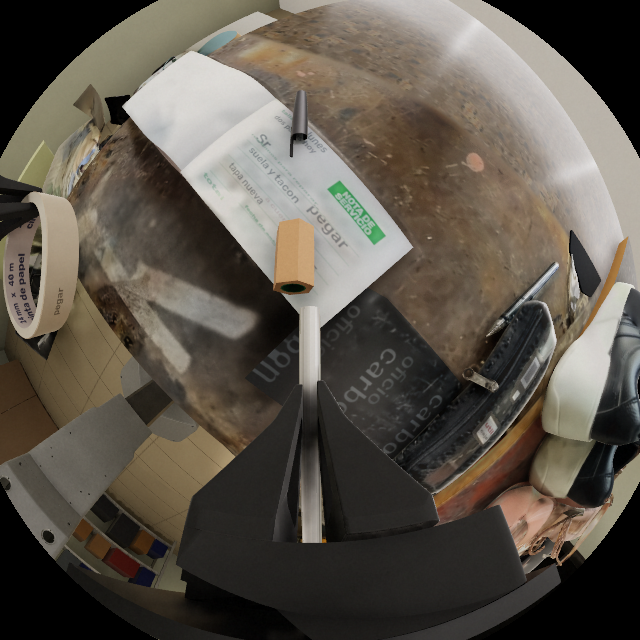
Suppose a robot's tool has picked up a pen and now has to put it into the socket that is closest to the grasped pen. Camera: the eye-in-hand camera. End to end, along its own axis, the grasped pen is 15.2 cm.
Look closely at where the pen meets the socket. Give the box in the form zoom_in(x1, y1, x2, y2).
zoom_in(220, 260, 350, 390)
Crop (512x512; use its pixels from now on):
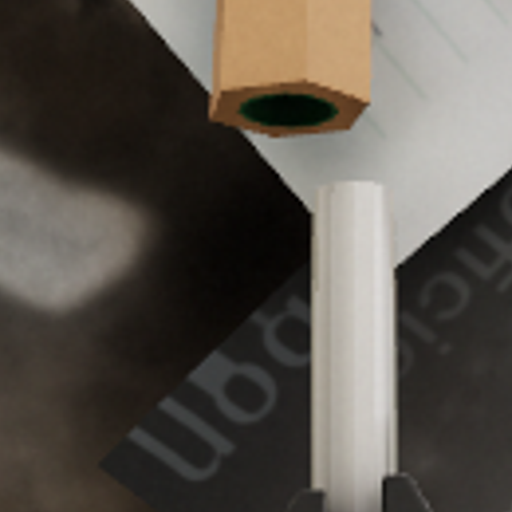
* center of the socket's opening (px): (288, 111)
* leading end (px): (354, 193)
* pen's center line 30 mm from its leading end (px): (354, 433)
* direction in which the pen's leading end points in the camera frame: [-0.01, -0.97, 0.24]

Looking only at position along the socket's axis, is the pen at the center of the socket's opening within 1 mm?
no
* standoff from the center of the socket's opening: 10.2 mm
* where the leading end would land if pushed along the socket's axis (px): (353, 116)
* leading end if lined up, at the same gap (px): (287, 188)

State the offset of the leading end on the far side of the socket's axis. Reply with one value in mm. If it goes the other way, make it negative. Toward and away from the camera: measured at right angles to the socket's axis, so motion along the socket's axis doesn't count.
1.9

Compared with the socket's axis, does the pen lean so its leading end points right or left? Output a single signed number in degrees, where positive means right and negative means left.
0.4
